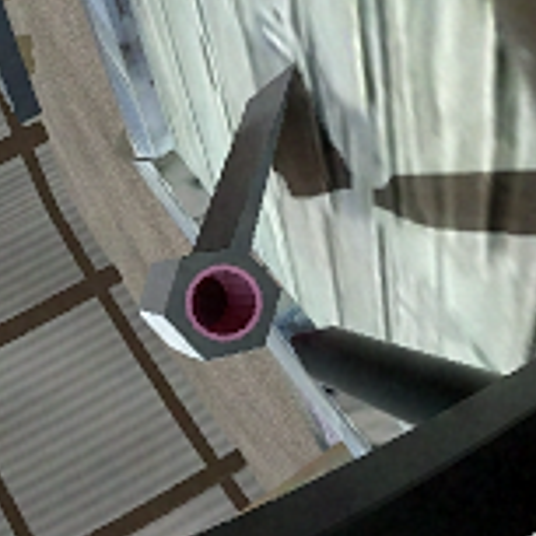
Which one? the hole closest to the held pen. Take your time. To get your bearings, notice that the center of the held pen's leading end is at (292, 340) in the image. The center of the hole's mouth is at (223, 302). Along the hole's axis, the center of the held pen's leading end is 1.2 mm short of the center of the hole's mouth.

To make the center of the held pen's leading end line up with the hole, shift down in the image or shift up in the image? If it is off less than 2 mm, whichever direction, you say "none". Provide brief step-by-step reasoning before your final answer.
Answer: Leading end at (292, 340), hole at (223, 302)
Gap along the axis ≈ 1.2 mm
Pushed straight in, it lands at (290, 339)
Its miss has a component of 37.0 px down in the image
Scale that way ≈ 7.03 px/mm
Offset = 37.0 / 7.03 = 5.3 mm
Answer: up
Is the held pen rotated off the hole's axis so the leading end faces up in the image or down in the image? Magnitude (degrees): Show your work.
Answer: Leading end at (292, 340)
30 mm back along its center line: (387, 376)
If it were straight, that would be at (370, 353)
The difference has a component of 24.0 px down in the image
At about 9.01 px/mm, that's 24.0 / 9.01 = 2.7 mm
Its tail end leans asin(2.7 / 30) = 5° that way, so its leading end points up in the image
Answer: up, 5°
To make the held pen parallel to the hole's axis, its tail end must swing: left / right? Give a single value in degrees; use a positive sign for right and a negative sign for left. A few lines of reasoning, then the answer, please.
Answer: Leading end at (292, 340)
30 mm back along its center line: (387, 376)
If it were straight, that would be at (370, 353)
The difference has a component of 17.5 px right
At about 8.64 px/mm, that's 17.5 / 8.64 = 2.0 mm
Its tail end leans asin(2.0 / 30) = 4° that way, so its leading end points left
Answer: -4
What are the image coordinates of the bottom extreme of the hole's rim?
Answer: (223, 335)
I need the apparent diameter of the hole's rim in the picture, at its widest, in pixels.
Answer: 66 px
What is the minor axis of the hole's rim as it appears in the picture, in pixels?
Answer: 64 px
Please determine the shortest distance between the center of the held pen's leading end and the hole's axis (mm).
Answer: 10.9 mm
